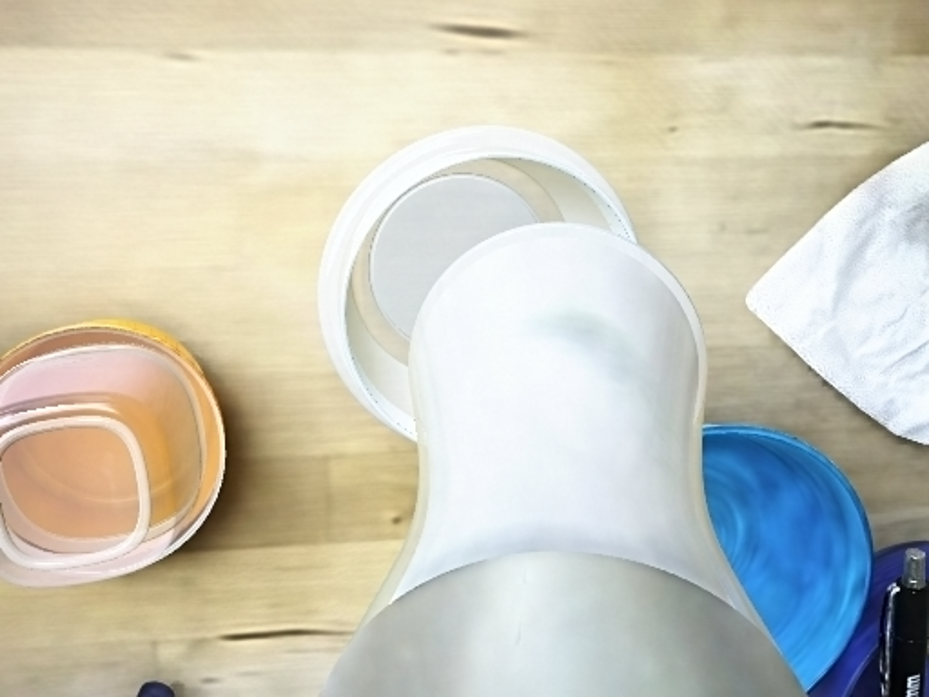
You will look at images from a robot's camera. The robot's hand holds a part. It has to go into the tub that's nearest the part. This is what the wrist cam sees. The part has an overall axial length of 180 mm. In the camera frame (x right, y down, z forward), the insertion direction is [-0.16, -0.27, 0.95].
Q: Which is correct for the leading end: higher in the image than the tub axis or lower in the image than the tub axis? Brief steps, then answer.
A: Leading end at (556,368), tub at (498,312)
Gap along the axis ≈ 66.0 mm
Pushed straight in, it lands at (496,298)
Its miss has a component of 14.2 px up in the image
Scale that way ≈ 3.6 px/mm
Offset = 14.2 / 3.6 = 3.9 mm
Answer: higher
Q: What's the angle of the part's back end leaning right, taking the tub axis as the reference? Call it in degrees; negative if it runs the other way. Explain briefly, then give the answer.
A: Leading end at (556,368)
50 mm back along its center line: (557,461)
If it were straight, that would be at (630,454)
The difference has a component of 70.1 px left
At about 5.88 px/mm, that's 70.1 / 5.88 = 11.9 mm
Its back end leans asin(11.9 / 50) = 14° that way, so its leading end points right
Answer: -14
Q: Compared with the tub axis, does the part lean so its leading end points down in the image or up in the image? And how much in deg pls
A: 1° up
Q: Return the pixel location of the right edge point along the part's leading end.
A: (706,372)
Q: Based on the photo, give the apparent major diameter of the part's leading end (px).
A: 297
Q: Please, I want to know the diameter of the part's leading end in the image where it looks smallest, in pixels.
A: 280
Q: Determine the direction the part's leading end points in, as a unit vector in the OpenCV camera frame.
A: [0.08, -0.29, 0.95]
